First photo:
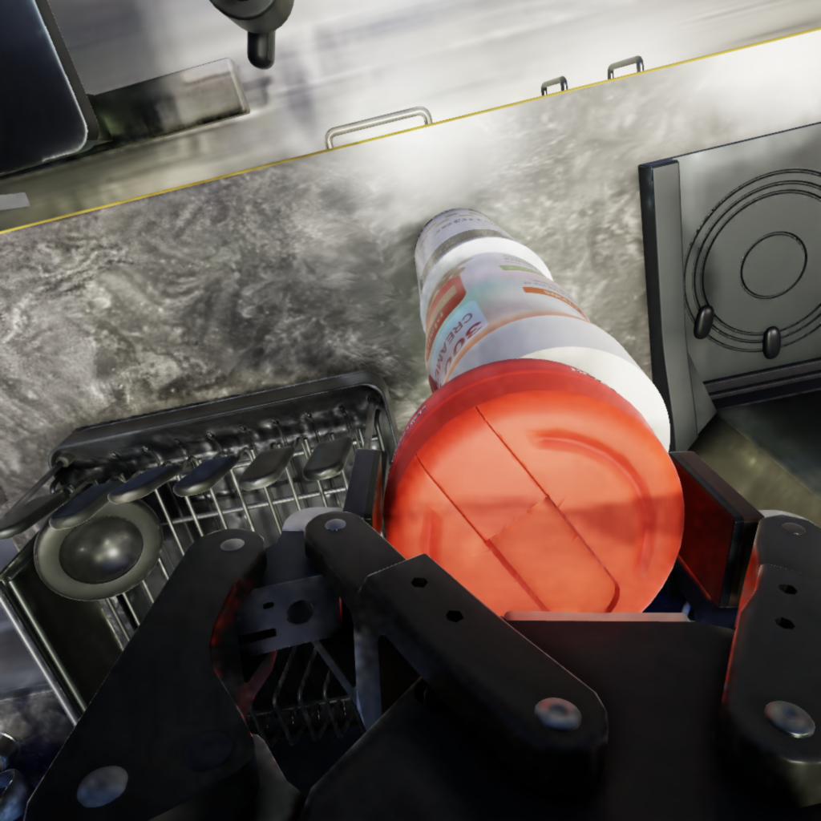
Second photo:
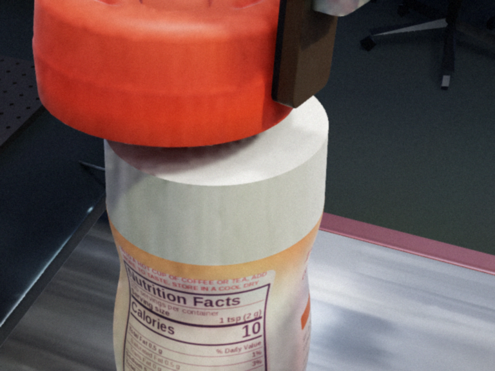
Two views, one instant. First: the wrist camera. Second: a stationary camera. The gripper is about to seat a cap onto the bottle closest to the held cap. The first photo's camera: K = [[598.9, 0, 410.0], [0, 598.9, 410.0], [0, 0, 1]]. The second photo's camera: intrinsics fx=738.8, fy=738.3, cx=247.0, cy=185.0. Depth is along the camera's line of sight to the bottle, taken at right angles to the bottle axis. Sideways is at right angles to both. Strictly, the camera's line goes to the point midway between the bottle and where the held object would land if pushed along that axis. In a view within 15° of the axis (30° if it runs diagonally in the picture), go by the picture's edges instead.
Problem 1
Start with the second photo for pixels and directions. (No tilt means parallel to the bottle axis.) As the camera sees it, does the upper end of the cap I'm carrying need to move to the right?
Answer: No
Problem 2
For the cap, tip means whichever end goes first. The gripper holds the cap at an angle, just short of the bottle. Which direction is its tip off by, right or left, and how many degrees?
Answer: Left, 2.5 degrees
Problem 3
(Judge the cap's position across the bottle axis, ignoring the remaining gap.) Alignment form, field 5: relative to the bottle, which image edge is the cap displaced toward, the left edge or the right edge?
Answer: Left edge
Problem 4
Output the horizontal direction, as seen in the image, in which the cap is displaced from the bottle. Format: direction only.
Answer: left
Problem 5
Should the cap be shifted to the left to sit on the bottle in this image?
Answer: No
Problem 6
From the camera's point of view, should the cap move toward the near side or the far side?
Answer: Toward the near side.
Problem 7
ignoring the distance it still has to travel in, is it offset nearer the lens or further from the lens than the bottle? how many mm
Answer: further from the lens, 3 mm
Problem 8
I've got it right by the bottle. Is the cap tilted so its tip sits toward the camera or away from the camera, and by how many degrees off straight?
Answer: Tip toward the camera, 5.1°
